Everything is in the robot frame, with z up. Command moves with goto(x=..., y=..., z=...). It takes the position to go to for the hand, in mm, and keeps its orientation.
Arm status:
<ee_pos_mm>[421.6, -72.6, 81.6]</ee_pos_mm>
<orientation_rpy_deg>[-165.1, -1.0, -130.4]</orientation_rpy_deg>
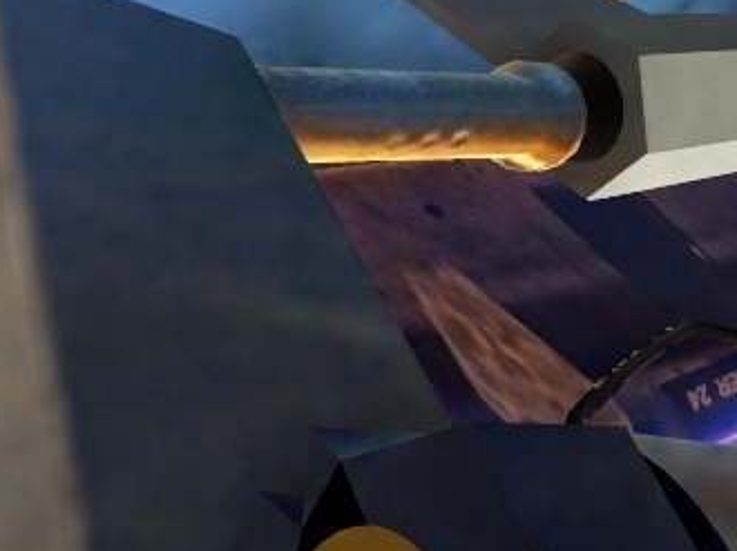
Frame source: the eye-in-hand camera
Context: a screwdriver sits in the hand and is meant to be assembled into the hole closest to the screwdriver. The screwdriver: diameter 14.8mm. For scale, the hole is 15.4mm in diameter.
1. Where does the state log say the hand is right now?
[421.6, -72.6, 81.6]
